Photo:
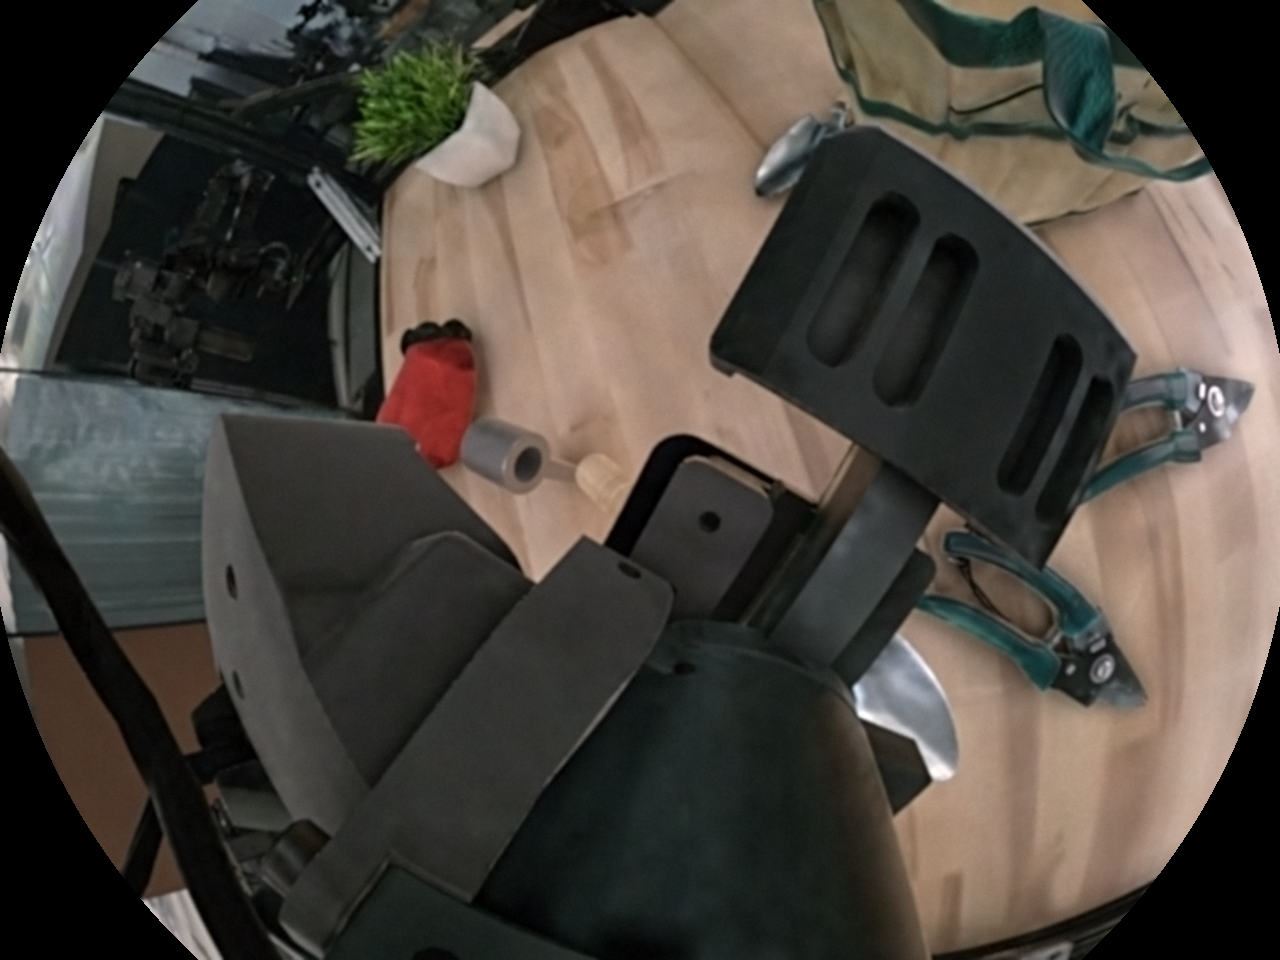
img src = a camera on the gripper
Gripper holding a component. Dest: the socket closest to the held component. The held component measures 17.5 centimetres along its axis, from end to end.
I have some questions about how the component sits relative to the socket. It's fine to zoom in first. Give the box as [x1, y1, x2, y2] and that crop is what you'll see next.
[450, 370, 630, 550]
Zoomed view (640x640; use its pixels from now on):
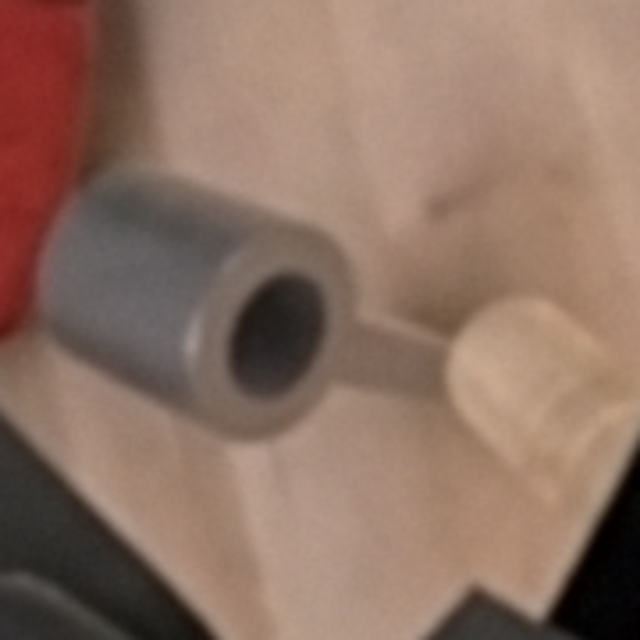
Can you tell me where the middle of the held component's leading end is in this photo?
[493, 347]
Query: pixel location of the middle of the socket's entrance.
[278, 336]
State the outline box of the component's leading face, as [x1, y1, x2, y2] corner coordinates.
[440, 292, 544, 400]
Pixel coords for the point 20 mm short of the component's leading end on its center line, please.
[592, 436]
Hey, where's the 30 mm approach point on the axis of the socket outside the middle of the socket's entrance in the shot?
[454, 416]
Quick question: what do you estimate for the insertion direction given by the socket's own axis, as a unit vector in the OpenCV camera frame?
[-0.83, -0.33, 0.45]
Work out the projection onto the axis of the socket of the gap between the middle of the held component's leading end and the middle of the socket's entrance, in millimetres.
30.4 mm
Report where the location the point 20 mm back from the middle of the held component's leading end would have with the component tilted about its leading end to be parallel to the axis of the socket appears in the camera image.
[631, 404]
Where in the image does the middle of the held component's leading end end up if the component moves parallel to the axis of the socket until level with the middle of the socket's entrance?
[312, 273]
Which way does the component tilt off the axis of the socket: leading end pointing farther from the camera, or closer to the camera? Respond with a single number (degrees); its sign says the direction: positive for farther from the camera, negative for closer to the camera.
11
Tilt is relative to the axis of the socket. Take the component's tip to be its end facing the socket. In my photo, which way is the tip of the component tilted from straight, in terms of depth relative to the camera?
Away from the camera
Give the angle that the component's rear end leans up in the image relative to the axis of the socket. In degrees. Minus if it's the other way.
-15
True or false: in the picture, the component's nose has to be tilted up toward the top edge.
False
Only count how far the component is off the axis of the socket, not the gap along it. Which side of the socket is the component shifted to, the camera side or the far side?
The far side, 1.2 mm.
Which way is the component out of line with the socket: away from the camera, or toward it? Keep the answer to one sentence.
It is out of line away from the camera.
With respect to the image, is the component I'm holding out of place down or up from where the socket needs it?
up
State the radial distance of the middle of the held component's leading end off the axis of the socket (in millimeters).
9.3 mm
